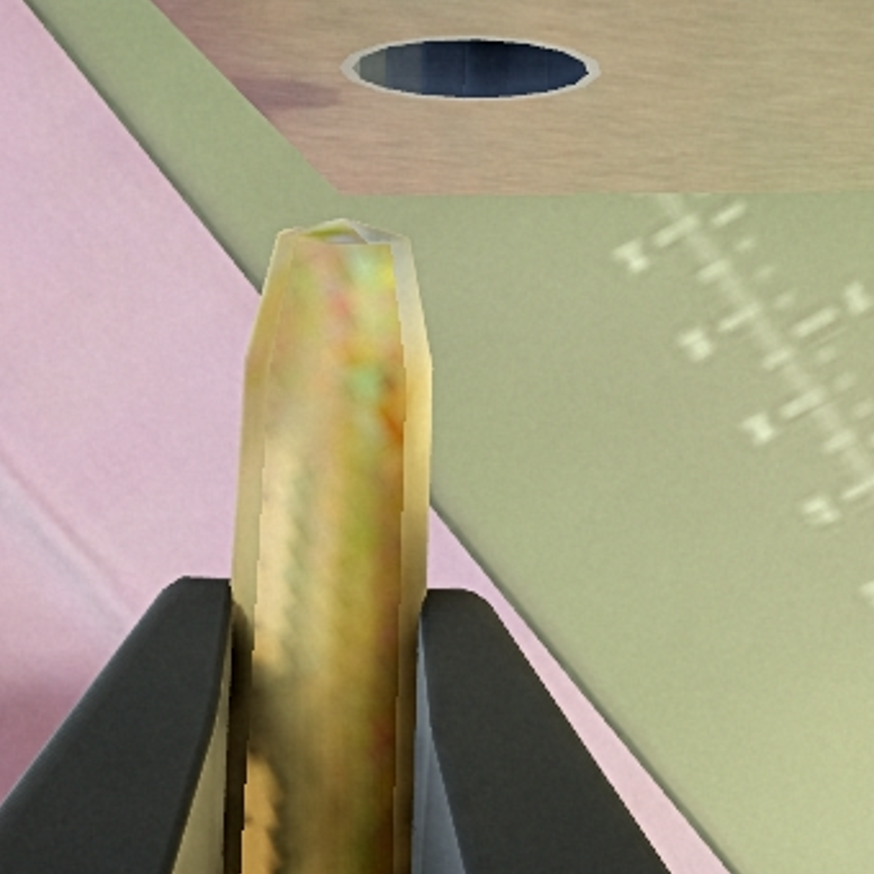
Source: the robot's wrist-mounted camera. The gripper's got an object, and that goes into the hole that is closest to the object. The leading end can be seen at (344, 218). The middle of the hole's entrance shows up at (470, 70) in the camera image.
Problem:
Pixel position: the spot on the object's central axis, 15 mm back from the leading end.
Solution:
(330, 542)
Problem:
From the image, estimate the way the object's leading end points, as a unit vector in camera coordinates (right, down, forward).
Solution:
[0.04, -1.00, -0.08]
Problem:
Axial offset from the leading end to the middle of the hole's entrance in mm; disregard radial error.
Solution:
6 mm
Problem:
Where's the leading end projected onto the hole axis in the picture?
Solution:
(468, 201)
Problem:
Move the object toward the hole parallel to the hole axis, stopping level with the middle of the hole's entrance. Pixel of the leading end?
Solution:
(347, 92)
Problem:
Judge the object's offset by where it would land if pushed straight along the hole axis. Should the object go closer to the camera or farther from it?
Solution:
Closer
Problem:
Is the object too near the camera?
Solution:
No
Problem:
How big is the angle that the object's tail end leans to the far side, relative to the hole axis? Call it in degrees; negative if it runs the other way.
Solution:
16.7
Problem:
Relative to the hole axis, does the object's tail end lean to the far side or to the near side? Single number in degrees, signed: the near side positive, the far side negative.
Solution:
-16.7
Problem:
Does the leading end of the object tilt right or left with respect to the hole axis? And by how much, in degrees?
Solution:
Right, 1.4 degrees
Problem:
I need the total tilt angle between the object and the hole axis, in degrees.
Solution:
16.7 degrees
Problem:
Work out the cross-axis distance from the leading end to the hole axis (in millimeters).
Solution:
7 mm
